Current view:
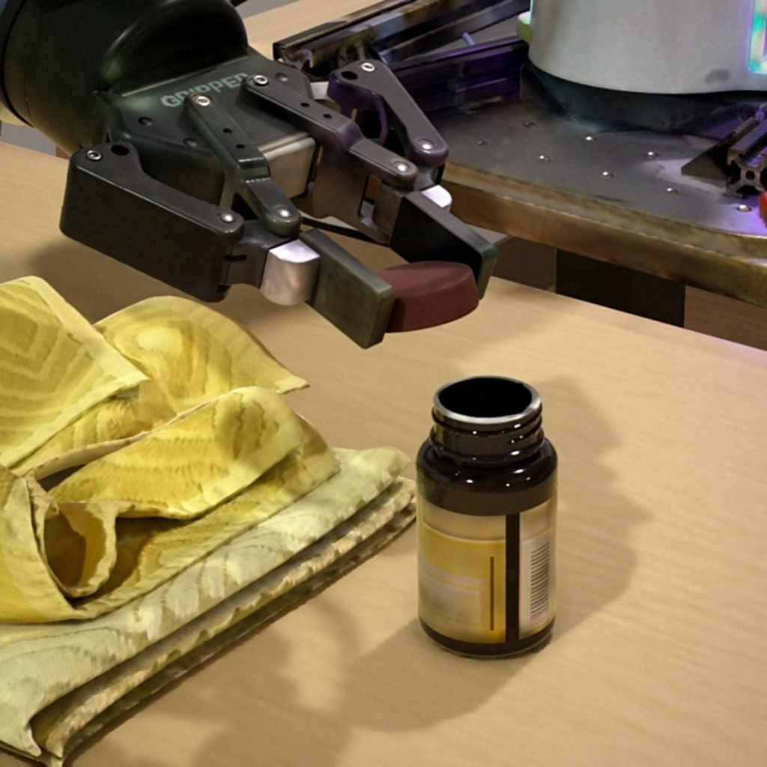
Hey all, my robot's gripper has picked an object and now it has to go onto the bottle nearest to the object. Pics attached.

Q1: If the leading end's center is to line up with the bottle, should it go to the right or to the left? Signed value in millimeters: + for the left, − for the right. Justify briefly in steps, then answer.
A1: Leading end at (413, 312), bottle at (486, 397)
Gap along the axis ≈ 34.9 mm
Pushed straight on, it lands at (415, 411)
Its miss has a component of 71.2 px to the left
Scale that way ≈ 3.1 px/mm
Offset = 71.2 / 3.1 = 23.0 mm
Answer: -23.0
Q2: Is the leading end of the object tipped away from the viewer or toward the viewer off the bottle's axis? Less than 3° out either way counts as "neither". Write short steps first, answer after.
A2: Leading end at (413, 312)
10 mm back along its center line: (408, 281)
If it were straight, that would be at (413, 282)
The difference has a component of 1.5 px away from the viewer
At about 1.24 px/mm, that's 1.5 / 1.24 = 1.2 mm
Its tail end leans asin(1.2 / 10) = 7° that way, so its leading end points toward the viewer
Answer: toward
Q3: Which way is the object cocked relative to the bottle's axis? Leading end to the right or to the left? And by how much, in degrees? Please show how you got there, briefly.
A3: Leading end at (413, 312)
10 mm back along its center line: (408, 281)
If it were straight, that would be at (413, 282)
The difference has a component of 4.4 px to the left
At about 3.21 px/mm, that's 4.4 / 3.21 = 1.4 mm
Its tail end leans asin(1.4 / 10) = 8° that way, so its leading end points to the right
Answer: right, 8°
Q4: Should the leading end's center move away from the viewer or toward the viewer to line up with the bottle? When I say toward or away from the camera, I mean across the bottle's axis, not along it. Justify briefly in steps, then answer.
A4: Leading end at (413, 312), bottle at (486, 397)
Gap along the axis ≈ 34.9 mm
Pushed straight on, it lands at (415, 411)
Its miss has a component of 13.6 px toward the viewer
Scale that way ≈ 1.36 px/mm
Offset = 13.6 / 1.36 = 10.0 mm
Answer: away
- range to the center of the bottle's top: 66.9 cm
